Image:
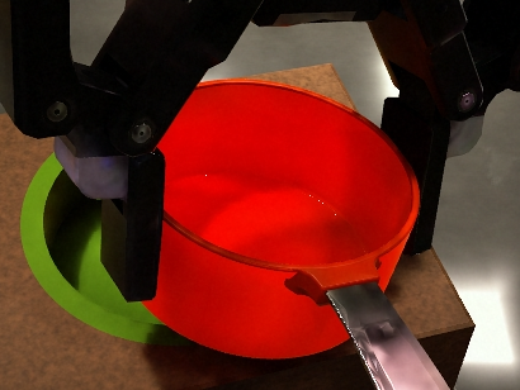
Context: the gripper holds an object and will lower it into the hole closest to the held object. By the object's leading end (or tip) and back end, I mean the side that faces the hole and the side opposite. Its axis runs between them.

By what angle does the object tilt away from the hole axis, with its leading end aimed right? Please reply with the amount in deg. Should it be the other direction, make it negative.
-7.1
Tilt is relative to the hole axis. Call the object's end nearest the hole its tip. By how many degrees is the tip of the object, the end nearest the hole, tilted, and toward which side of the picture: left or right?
7.1° to the left
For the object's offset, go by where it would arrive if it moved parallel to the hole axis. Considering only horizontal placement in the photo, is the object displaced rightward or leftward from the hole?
It's displaced rightward.
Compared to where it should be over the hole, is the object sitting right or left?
right
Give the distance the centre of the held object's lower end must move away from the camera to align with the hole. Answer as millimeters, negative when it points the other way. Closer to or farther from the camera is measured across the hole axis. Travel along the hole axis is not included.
21
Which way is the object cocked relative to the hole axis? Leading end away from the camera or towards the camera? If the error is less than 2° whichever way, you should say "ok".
towards
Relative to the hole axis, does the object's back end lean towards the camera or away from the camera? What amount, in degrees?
away, 7.0°
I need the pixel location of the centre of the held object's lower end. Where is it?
[250, 260]
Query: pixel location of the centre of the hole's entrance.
[179, 213]
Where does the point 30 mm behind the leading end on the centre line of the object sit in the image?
[272, 174]
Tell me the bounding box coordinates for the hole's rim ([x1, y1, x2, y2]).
[44, 121, 313, 325]
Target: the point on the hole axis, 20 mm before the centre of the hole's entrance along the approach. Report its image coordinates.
[180, 164]
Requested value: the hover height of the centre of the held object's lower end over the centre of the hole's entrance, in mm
6 mm
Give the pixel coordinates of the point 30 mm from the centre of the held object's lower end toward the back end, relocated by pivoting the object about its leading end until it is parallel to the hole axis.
[257, 182]
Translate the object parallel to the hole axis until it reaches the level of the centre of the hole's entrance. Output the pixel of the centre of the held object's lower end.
[249, 275]
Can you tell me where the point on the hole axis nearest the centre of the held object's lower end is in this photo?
[179, 199]
